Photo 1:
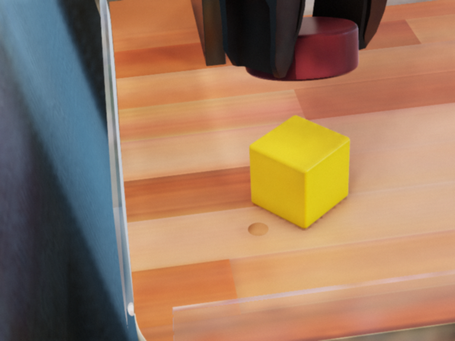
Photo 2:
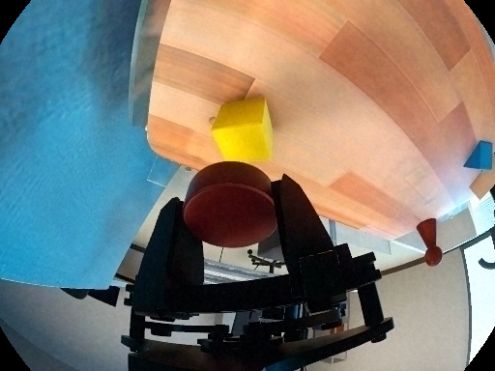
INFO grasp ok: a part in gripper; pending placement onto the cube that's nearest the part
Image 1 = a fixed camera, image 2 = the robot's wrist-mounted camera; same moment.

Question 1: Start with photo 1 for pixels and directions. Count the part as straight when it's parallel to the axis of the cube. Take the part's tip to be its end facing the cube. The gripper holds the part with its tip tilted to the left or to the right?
The tip is tilted to the right.

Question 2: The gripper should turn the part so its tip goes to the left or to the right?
So the tip goes to the left.

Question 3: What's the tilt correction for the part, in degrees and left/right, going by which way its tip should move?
2° left

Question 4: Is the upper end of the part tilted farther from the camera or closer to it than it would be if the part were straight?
farther

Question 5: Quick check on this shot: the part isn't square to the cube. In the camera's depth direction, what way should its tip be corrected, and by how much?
Away from the camera, 17°

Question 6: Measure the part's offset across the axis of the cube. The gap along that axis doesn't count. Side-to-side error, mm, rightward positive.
1.1 mm

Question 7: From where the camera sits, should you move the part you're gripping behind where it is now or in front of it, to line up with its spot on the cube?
Behind

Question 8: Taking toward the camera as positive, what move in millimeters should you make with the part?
-1.8 mm
